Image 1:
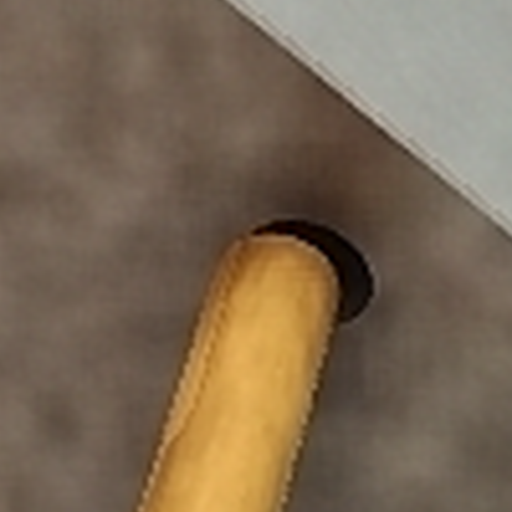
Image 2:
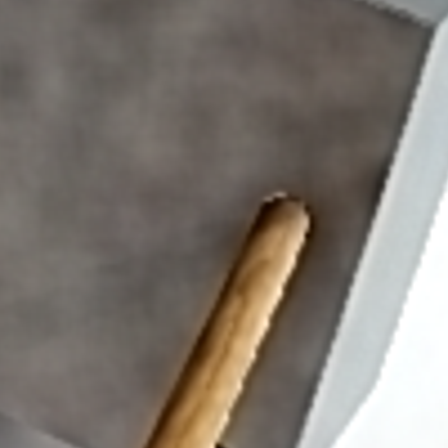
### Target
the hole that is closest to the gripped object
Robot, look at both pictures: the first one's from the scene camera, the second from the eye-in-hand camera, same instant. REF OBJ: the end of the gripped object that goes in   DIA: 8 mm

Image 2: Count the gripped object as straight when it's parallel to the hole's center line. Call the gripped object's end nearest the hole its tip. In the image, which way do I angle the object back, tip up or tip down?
Tip down

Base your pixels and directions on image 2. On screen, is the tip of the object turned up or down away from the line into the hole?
up

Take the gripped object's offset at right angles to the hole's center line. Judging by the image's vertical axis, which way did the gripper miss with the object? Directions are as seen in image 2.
Up

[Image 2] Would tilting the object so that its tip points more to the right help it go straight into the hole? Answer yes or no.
yes

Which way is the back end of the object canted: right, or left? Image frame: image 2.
It's canted right.
